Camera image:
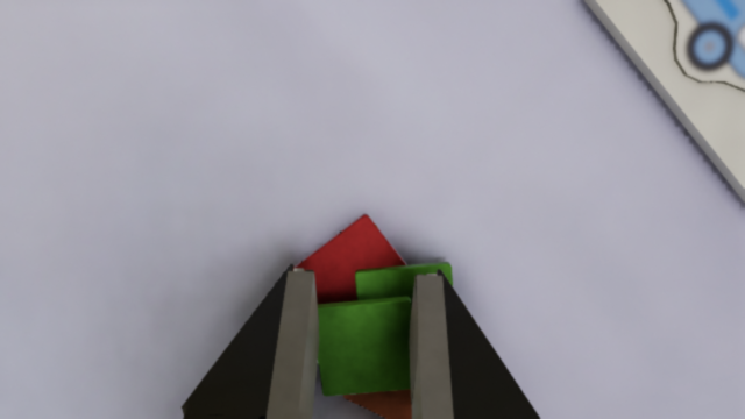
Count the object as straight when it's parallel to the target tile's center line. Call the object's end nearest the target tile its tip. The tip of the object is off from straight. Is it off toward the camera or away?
toward

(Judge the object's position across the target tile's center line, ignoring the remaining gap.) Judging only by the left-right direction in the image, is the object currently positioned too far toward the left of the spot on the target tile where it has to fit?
Yes

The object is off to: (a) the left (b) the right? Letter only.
a

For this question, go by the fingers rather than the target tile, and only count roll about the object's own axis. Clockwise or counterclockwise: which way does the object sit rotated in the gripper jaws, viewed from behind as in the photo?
Counterclockwise

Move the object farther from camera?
No

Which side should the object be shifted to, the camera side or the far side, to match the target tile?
The camera side, 6.1 mm.

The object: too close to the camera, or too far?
Too far
